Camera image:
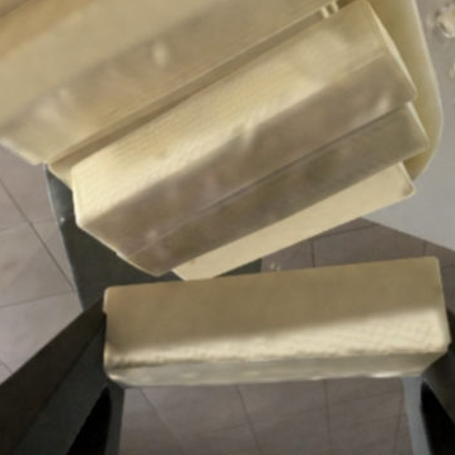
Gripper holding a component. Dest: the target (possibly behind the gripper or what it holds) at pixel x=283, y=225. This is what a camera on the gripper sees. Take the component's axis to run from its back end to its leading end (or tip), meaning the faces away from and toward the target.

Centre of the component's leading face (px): [262, 290]
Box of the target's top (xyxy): [150, 149, 416, 288]
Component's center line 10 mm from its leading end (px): [264, 355]
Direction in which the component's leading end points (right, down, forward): [-0.01, -0.89, 0.46]
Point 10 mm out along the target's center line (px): [295, 271]
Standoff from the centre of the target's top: 19.0 mm
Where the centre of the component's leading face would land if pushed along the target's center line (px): [241, 194]
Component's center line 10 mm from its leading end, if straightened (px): [275, 349]
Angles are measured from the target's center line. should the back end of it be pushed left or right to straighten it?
right
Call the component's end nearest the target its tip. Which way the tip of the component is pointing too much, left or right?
It points too much to the right.
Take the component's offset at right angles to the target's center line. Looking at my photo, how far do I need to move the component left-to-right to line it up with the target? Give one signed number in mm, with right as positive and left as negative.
+6.0 mm
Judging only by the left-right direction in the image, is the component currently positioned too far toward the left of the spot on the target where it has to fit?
Yes
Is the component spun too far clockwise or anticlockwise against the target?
clockwise
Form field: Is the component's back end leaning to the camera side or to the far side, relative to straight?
The back end leans 10° to the far side.
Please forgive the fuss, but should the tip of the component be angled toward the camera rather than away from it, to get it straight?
No
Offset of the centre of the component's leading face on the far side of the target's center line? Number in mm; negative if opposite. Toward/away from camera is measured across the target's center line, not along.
-12.5
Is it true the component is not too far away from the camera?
Yes
